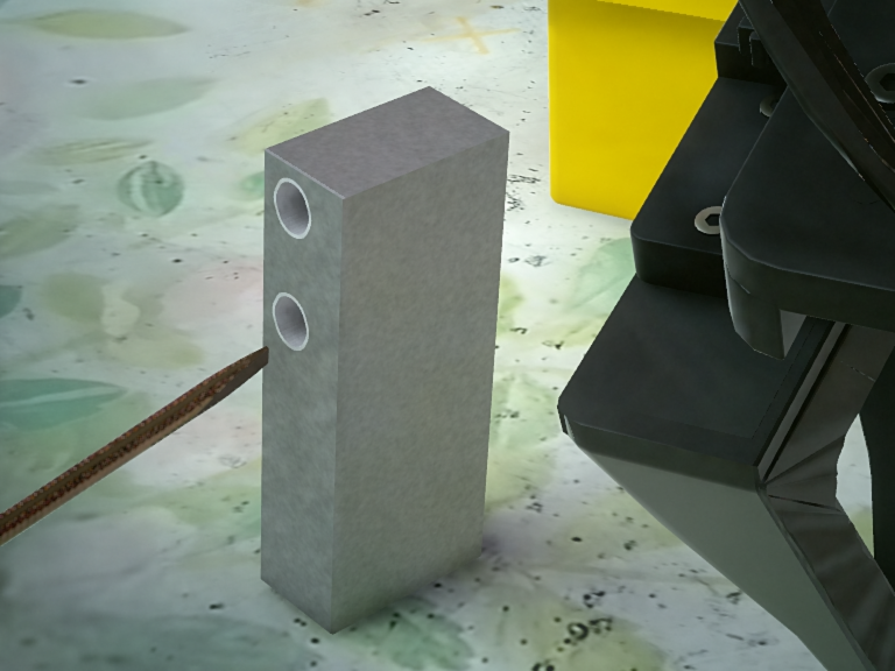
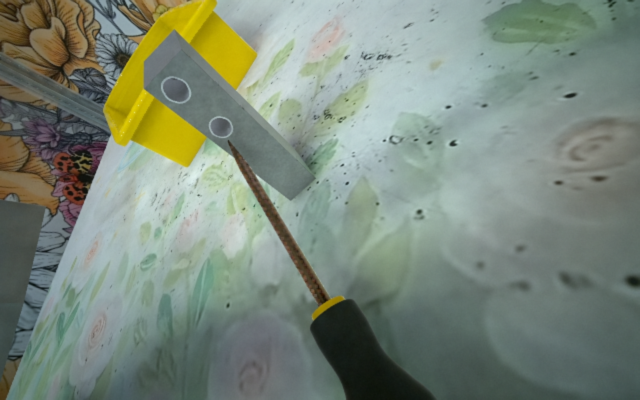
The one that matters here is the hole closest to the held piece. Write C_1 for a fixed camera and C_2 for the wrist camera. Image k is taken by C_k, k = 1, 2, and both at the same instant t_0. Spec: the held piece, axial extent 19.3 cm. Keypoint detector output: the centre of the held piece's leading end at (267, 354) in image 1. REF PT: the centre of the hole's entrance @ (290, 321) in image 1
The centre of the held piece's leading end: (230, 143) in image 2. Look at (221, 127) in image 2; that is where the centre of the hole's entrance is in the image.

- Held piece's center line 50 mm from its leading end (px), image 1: (66, 486)
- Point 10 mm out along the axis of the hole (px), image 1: (251, 338)
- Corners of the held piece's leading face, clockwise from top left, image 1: (265, 344), (269, 348), (269, 364), (265, 360)
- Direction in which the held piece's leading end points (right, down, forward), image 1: [0.74, -0.51, 0.44]
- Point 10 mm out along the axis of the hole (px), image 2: (224, 136)
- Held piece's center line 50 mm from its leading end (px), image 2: (270, 210)
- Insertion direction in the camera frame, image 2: [-0.42, -0.60, 0.68]
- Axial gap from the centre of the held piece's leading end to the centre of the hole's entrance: 3.6 mm
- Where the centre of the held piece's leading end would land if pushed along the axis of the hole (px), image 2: (228, 140)
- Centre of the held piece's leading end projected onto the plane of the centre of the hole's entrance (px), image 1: (281, 348)

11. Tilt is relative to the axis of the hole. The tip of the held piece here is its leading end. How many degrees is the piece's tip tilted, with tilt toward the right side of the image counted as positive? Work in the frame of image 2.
-5°

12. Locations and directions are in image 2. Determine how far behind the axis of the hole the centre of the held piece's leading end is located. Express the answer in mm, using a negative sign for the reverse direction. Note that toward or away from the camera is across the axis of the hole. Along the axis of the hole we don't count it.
+8.2

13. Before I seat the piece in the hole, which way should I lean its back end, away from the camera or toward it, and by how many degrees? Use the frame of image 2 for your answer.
Toward the camera, by 11 degrees.

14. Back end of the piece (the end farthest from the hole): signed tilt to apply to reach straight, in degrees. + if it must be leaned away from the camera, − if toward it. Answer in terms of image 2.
-11°

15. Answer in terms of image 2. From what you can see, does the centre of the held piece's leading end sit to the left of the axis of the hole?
No

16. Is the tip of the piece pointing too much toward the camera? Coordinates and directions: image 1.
Yes

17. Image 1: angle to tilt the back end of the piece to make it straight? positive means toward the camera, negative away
+8°

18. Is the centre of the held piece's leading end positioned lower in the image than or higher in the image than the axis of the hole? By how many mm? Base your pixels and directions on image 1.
Lower, 4.2 mm

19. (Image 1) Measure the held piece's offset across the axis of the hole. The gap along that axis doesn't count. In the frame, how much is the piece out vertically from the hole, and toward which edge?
4.2 mm, toward the bottom edge

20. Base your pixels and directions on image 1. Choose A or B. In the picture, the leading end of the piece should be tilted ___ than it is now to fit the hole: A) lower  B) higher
A

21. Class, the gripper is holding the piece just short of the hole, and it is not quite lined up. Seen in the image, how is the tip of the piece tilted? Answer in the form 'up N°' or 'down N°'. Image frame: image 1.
up 9°
